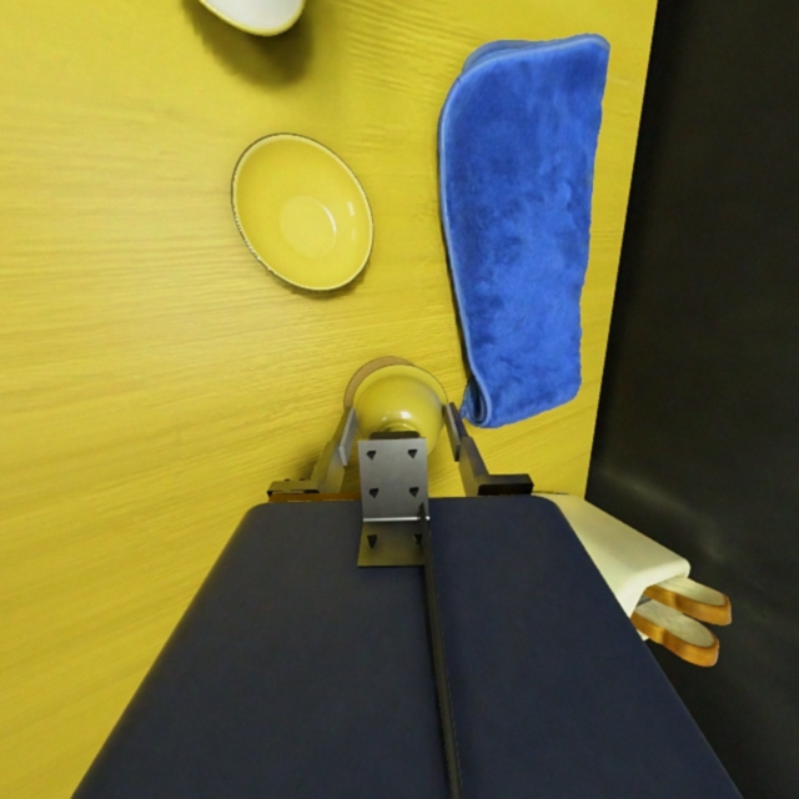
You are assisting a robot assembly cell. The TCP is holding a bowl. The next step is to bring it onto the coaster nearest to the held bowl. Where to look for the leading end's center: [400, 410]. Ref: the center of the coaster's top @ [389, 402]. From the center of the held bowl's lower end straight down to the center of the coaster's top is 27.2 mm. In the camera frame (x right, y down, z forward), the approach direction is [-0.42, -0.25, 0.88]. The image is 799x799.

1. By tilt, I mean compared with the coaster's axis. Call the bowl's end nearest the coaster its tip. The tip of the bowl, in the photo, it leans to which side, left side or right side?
right

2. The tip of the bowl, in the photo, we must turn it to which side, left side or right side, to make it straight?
left

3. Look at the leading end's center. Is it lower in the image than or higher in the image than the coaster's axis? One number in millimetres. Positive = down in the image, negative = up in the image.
0.4

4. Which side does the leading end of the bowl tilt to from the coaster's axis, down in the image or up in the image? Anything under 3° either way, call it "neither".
Up

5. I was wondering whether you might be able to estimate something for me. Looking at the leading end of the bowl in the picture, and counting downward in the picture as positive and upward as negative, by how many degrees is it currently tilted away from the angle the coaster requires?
-8°

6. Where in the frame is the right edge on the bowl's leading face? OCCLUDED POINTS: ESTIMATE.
[447, 413]

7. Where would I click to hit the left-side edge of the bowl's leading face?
[352, 407]

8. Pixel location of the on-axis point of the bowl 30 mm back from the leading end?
[399, 426]

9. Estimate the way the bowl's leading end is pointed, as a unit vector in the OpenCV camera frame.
[0.02, -0.40, 0.92]

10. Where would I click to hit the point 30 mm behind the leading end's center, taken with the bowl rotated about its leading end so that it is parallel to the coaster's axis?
[415, 420]

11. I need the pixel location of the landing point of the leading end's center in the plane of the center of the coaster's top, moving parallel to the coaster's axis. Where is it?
[389, 402]
